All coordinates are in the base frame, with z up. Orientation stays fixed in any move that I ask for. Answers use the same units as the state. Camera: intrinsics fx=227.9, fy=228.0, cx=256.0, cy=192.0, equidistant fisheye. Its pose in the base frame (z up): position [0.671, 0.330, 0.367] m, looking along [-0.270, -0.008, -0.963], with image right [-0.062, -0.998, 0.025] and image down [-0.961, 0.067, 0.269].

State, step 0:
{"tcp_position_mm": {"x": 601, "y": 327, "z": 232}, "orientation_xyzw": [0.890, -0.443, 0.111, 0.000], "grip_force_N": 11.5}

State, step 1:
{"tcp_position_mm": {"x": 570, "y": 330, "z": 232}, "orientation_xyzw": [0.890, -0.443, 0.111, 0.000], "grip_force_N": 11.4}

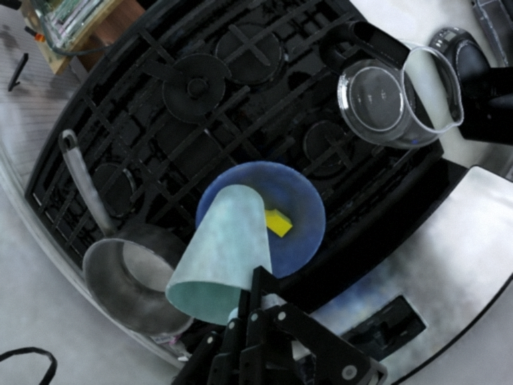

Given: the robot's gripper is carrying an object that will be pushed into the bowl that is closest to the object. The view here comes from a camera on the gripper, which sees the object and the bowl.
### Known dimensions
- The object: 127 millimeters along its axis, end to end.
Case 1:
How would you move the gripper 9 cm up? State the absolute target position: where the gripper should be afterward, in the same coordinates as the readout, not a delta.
{"x": 570, "y": 330, "z": 322}
